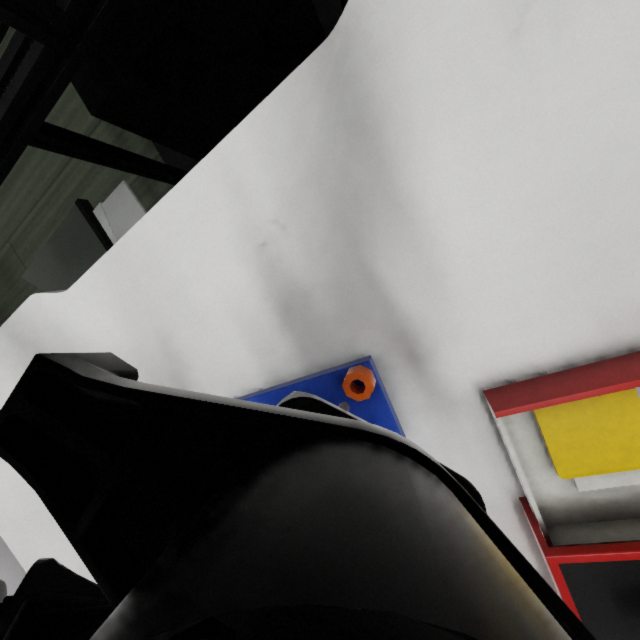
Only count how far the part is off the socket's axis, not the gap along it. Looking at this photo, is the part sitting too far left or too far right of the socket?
It's sitting too far left.
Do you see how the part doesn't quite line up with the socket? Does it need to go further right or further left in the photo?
It needs to go further right.
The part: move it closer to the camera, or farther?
Closer
